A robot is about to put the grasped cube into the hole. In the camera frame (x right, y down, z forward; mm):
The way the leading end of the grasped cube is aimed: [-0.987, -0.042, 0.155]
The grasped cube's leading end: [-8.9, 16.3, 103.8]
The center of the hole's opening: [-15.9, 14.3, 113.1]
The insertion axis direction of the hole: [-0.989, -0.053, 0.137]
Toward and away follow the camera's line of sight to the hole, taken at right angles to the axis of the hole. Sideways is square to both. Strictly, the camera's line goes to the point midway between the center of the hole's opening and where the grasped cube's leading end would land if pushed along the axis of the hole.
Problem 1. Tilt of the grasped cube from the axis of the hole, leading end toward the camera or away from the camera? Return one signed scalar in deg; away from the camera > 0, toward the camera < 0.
1

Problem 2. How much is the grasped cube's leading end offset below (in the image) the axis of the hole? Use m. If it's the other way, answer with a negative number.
0.0028

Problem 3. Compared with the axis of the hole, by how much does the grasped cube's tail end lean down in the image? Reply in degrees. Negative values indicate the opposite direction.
0

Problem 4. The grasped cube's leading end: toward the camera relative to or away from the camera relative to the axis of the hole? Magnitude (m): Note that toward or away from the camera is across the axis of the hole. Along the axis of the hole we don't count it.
Toward, 0.0079 m
